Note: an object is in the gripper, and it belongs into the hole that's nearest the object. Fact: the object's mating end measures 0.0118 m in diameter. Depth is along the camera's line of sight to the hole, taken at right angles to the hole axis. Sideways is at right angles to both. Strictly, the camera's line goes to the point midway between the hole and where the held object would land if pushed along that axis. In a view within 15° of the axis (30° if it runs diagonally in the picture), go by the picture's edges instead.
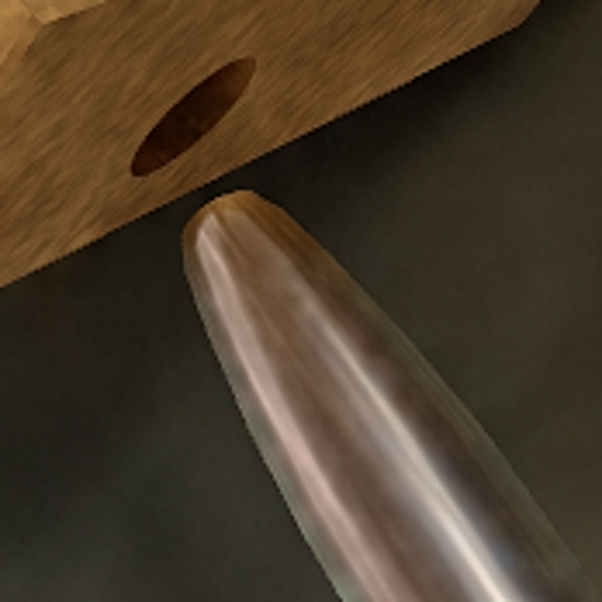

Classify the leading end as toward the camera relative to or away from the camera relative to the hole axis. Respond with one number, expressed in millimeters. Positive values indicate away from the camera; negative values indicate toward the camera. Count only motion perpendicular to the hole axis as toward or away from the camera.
+1

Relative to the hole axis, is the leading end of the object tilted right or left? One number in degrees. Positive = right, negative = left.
+9

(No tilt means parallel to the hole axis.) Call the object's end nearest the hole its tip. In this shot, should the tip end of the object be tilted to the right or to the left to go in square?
It should be tilted to the left.

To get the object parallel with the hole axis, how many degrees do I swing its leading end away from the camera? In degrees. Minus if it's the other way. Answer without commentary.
-11

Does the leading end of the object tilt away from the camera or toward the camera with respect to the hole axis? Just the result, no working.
Away
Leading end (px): (214, 212)
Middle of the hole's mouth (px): (193, 117)
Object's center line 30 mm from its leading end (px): (440, 558)
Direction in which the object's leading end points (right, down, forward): [-0.44, -0.75, 0.50]
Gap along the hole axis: 6 mm
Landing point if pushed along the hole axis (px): (160, 153)
